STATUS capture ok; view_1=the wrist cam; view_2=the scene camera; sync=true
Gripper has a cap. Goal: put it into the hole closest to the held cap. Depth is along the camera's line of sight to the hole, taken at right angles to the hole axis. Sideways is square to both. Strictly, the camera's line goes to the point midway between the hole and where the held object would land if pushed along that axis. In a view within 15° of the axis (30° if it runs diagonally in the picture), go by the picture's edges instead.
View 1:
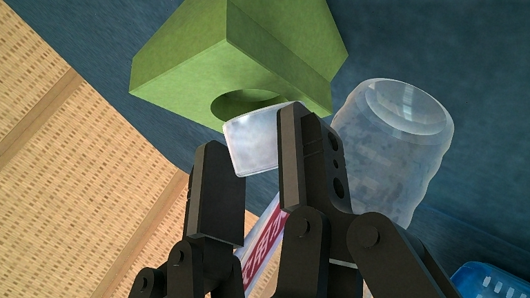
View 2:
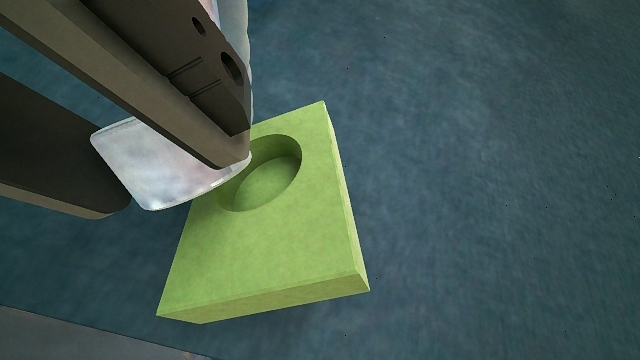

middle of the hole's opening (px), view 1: (250, 109)
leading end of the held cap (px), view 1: (262, 112)
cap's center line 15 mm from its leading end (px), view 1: (273, 150)
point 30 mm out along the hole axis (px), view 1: (251, 176)
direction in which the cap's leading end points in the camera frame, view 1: [-0.28, -0.96, 0.02]
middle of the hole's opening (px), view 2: (256, 168)
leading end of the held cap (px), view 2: (202, 180)
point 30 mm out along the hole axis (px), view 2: (194, 92)
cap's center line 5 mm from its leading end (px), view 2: (194, 165)
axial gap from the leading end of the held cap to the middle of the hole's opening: 8.7 mm
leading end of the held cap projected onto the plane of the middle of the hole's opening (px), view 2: (220, 195)
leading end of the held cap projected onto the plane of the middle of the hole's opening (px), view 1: (262, 93)
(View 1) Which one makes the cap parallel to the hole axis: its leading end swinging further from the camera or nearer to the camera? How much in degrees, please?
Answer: 20° further
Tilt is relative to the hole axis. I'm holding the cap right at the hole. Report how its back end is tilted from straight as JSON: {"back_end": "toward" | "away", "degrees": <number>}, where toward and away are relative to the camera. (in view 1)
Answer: {"back_end": "away", "degrees": 20}
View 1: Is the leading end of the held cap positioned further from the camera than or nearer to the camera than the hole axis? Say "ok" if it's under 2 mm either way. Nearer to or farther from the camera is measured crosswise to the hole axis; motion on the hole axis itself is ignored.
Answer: nearer
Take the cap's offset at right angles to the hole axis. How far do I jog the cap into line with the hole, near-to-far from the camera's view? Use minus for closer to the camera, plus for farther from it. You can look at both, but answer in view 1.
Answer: +13.9 mm
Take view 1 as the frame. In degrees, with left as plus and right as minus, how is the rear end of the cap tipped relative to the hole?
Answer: -15°
